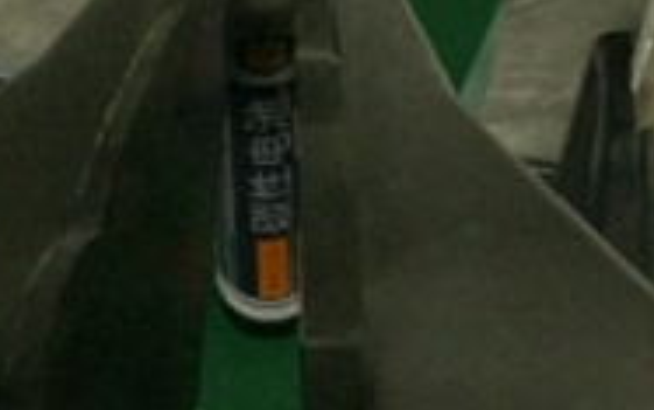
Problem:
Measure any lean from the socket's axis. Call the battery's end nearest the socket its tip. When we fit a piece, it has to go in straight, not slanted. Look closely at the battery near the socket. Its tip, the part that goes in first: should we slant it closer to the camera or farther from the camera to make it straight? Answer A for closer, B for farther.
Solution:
B
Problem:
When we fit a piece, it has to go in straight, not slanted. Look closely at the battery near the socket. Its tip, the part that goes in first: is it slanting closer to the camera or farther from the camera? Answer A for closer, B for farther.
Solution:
A
